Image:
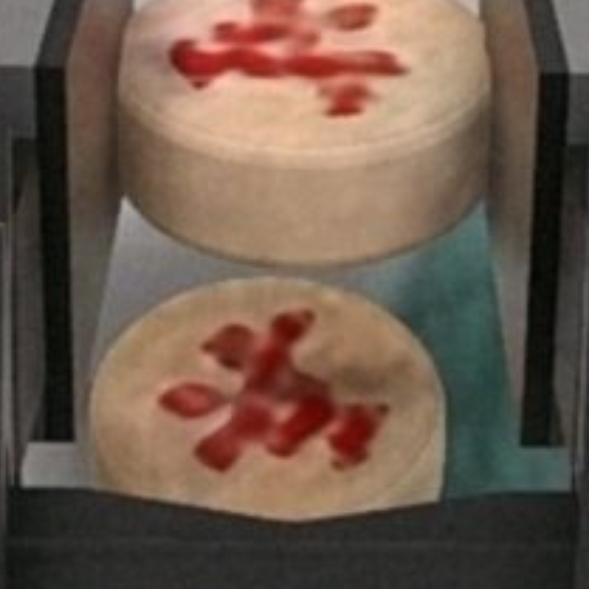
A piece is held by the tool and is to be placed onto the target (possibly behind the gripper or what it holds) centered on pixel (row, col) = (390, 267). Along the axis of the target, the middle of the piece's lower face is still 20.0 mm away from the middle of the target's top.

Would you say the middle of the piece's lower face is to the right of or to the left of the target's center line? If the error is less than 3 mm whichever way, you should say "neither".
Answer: neither

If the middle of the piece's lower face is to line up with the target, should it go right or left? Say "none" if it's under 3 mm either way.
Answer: none

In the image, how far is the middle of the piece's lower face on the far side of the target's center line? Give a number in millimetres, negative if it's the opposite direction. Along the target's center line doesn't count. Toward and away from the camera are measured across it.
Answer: 0.1

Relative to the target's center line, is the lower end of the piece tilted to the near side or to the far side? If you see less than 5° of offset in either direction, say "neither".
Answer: near side

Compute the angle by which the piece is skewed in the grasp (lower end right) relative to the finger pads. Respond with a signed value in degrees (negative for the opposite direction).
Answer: 0.2

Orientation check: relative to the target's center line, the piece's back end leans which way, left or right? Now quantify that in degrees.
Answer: left, 0.2°
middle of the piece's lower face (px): (304, 169)
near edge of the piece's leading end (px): (304, 281)
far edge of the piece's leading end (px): (304, 71)
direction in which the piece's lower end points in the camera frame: [-0.02, 0.89, 0.45]
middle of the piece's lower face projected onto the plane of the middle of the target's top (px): (300, 390)
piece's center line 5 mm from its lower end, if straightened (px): (305, 109)
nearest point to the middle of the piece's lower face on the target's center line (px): (268, 169)
